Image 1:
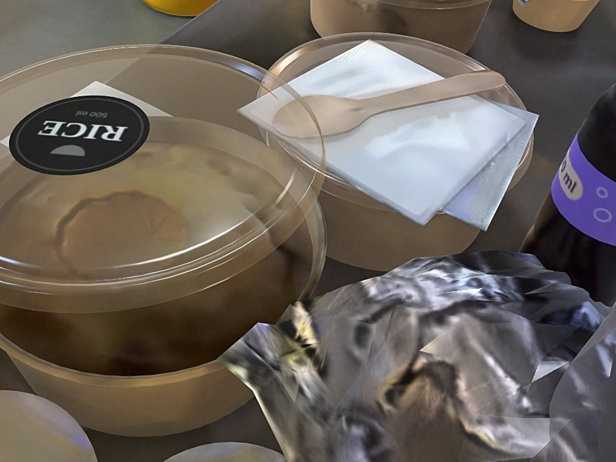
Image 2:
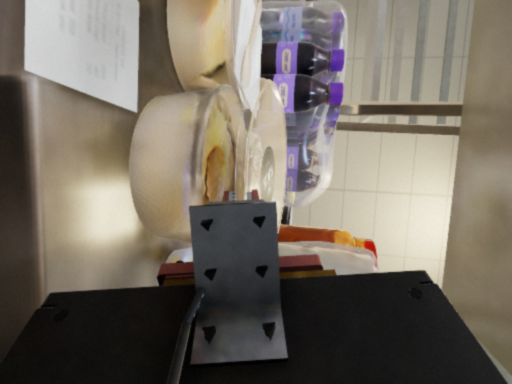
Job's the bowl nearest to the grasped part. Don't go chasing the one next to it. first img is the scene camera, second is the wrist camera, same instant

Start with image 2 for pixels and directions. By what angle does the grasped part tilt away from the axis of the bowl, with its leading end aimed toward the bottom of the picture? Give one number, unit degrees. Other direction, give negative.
0

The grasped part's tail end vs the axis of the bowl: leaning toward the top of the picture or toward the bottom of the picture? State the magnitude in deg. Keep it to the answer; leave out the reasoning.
0°

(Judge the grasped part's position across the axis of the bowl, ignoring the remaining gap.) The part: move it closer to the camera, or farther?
Farther

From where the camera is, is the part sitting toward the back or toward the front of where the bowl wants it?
front

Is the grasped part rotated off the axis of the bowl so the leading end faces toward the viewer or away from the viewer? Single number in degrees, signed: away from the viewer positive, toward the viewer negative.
5

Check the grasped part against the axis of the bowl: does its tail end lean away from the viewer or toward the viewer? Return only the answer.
Toward
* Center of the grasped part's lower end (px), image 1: (125, 155)
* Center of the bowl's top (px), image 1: (149, 224)
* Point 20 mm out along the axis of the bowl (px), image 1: (145, 188)
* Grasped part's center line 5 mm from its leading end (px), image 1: (122, 144)
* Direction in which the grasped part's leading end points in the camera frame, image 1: [-0.02, 0.72, 0.69]
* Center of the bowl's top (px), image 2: (229, 170)
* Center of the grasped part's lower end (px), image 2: (264, 172)
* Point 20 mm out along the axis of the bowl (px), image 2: (251, 171)
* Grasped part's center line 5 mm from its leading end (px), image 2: (270, 172)
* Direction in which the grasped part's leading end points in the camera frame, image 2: [-0.96, -0.06, 0.26]
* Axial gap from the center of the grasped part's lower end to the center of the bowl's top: 32.4 mm
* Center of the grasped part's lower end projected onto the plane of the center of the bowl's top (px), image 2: (227, 170)
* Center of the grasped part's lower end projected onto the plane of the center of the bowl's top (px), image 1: (133, 215)

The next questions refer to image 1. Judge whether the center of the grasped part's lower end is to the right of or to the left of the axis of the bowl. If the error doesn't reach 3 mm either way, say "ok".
Left

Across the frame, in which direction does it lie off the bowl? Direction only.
left
